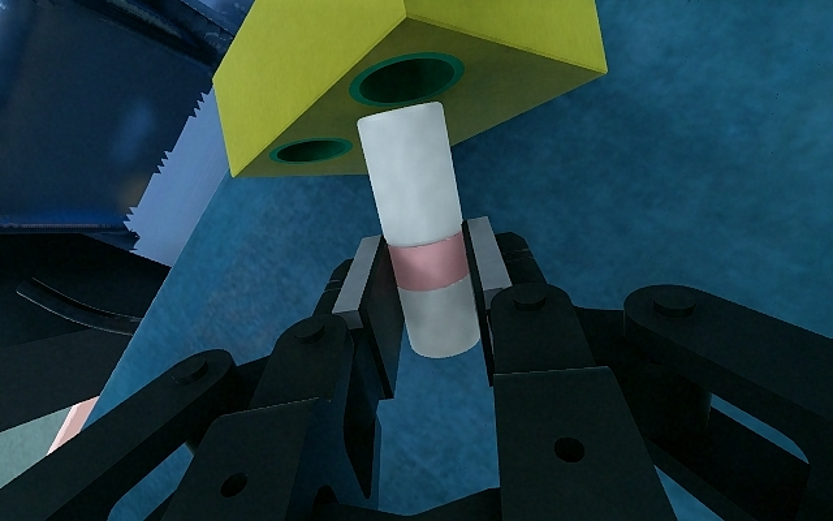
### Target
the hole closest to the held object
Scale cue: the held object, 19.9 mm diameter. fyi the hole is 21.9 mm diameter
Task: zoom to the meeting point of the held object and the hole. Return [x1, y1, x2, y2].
[130, 0, 560, 430]
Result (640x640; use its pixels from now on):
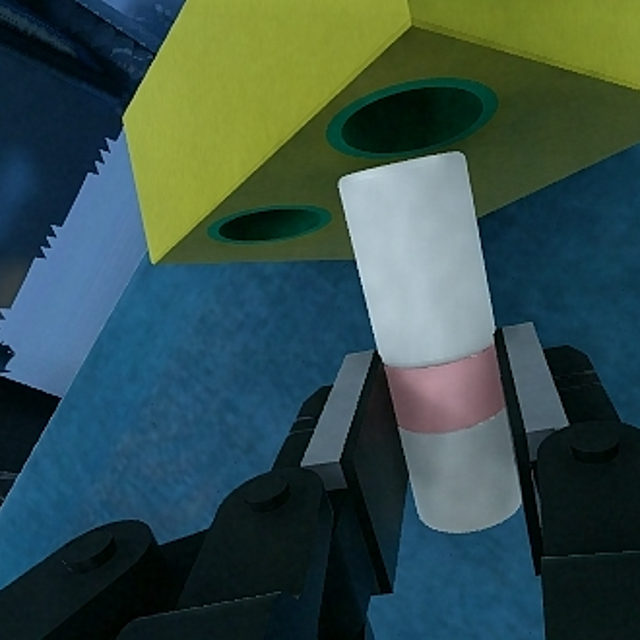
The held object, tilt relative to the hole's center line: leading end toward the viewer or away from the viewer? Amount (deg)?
toward, 17 deg
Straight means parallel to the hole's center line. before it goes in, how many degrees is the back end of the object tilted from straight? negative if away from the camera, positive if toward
-17°
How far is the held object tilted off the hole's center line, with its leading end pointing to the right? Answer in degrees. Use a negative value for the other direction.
-1
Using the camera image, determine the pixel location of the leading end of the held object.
(400, 164)
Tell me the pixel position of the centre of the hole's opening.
(412, 123)
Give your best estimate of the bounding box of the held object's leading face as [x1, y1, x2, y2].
[336, 150, 463, 178]
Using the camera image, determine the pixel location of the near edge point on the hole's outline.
(407, 90)
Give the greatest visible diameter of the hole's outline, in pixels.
145 px
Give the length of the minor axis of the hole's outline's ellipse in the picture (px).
60 px
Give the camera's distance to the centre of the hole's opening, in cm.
10.3 cm
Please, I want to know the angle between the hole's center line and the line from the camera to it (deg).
68 deg
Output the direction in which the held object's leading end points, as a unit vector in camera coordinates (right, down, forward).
[-0.20, -0.93, -0.31]
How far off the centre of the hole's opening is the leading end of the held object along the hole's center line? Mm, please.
5.7 mm
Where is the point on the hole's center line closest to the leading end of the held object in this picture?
(419, 160)
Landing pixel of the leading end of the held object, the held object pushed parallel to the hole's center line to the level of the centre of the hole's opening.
(393, 127)
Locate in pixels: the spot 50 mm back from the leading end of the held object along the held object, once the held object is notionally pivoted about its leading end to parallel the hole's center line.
(461, 483)
